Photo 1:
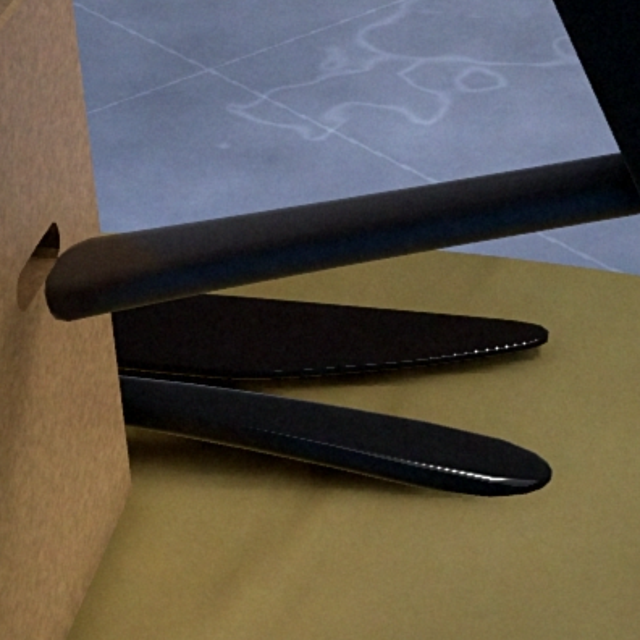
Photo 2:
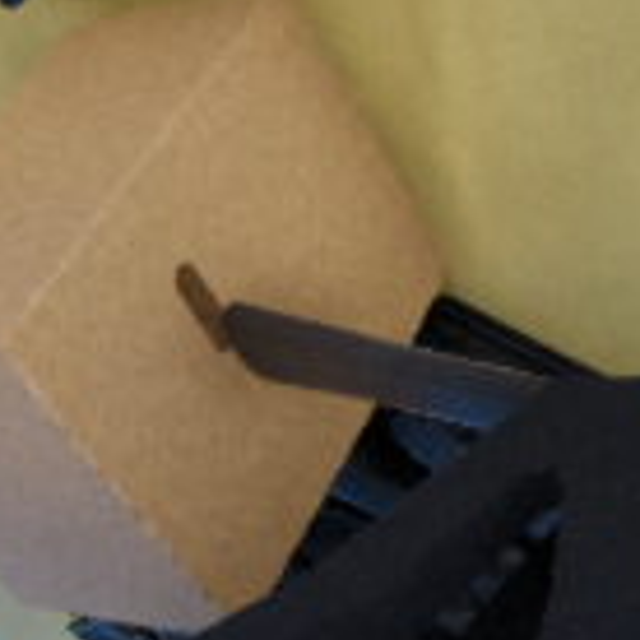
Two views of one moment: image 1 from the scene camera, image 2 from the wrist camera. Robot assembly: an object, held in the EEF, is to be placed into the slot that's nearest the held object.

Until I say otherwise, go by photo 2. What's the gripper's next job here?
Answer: Swing the object's back end 9° toward the top of the picture and 10° away from the viewer, pivoting on its leading end. Shift the object 4.3 mm toward the top of the picture and 2.6 mm toward the viewer. Then guide it straight in.
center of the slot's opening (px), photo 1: [38, 266]
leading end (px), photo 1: [59, 282]
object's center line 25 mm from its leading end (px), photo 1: [283, 243]
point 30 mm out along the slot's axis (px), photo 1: [313, 281]
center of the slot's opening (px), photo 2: [205, 307]
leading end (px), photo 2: [241, 339]
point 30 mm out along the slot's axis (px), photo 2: [386, 300]
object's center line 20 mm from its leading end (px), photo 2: [340, 363]
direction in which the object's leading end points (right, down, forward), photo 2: [-0.65, -0.06, 0.76]
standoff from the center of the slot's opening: 3.9 mm
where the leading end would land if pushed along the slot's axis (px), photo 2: [220, 339]
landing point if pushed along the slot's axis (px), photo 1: [23, 280]
